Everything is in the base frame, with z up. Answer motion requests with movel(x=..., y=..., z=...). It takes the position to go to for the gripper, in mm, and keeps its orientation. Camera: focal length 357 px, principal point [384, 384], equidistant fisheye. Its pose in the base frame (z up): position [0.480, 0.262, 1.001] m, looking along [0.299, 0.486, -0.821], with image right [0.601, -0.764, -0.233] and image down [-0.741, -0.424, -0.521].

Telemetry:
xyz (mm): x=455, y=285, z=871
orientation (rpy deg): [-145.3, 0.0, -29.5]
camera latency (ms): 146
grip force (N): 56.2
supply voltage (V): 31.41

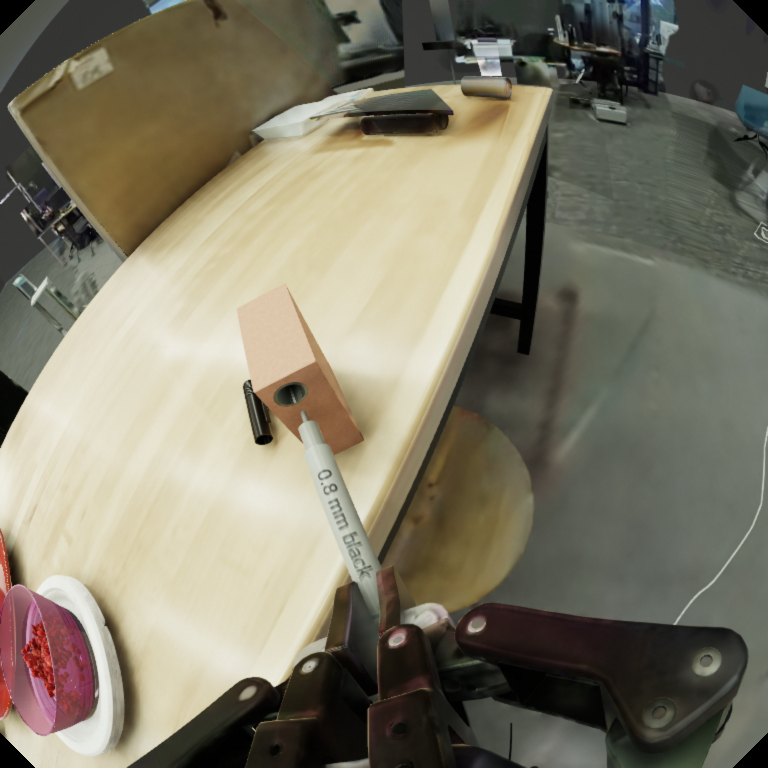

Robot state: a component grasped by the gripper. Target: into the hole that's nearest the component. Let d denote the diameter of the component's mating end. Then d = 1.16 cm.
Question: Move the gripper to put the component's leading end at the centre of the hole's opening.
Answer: movel(x=456, y=288, z=881)
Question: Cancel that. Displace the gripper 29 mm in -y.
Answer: movel(x=455, y=256, z=871)
